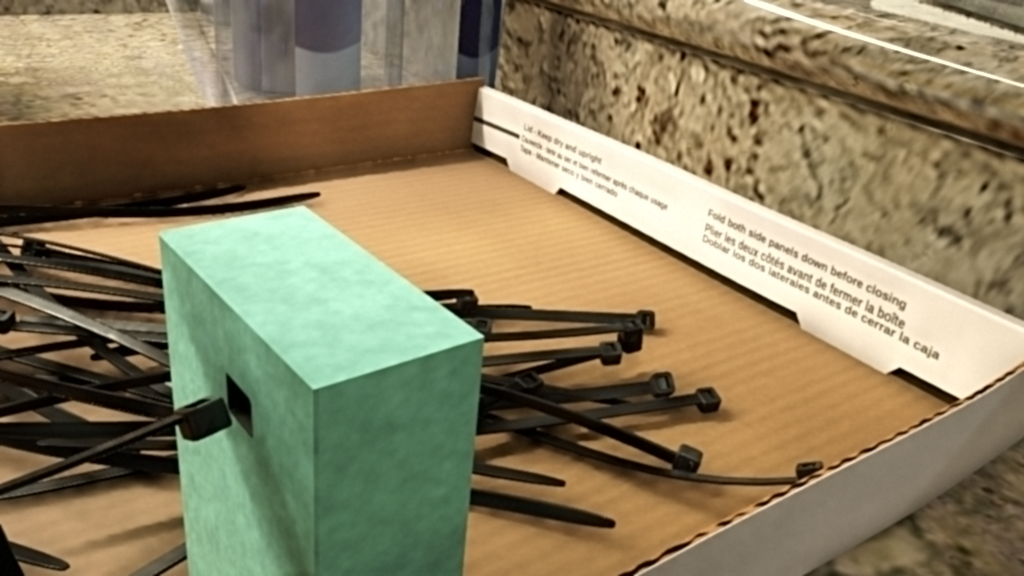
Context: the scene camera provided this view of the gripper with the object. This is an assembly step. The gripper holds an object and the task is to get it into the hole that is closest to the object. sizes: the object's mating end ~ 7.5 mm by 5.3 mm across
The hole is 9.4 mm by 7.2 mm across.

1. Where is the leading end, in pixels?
(224, 408)
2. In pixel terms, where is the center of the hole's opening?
(239, 404)
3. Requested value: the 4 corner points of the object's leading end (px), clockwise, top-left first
(212, 393), (226, 395), (236, 424), (221, 421)
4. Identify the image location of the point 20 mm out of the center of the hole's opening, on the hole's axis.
(113, 442)
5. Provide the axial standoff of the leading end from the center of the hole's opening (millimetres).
3 mm
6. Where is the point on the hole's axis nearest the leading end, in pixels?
(224, 409)
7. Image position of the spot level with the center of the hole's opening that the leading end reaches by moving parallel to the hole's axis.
(239, 404)
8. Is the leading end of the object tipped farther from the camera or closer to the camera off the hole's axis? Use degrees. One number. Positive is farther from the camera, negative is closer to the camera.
-1
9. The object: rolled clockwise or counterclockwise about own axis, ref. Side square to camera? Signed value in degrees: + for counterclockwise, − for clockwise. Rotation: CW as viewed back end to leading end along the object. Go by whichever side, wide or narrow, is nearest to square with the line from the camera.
-10
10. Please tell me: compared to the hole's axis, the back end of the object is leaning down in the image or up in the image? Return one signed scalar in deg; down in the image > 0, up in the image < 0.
+4
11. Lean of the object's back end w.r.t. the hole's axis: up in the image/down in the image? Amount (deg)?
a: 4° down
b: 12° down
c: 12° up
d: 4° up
a
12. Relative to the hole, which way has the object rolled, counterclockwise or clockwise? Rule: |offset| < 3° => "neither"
counterclockwise
